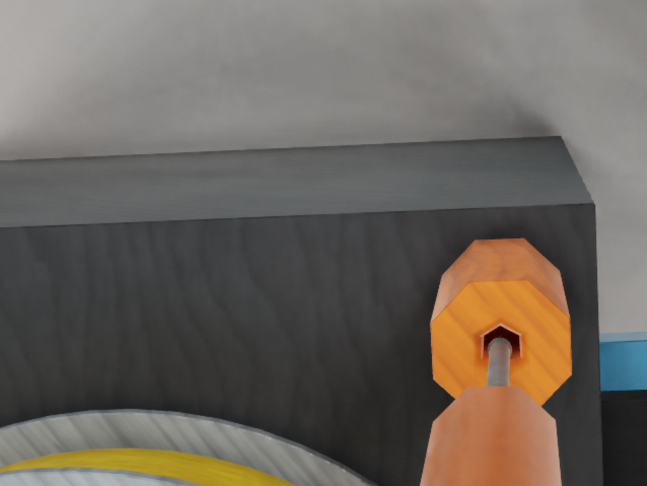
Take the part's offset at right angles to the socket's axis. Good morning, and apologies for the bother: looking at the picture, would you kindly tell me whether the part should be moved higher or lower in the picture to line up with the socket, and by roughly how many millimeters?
Lower, by 3.5 mm

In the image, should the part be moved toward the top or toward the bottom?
Bottom
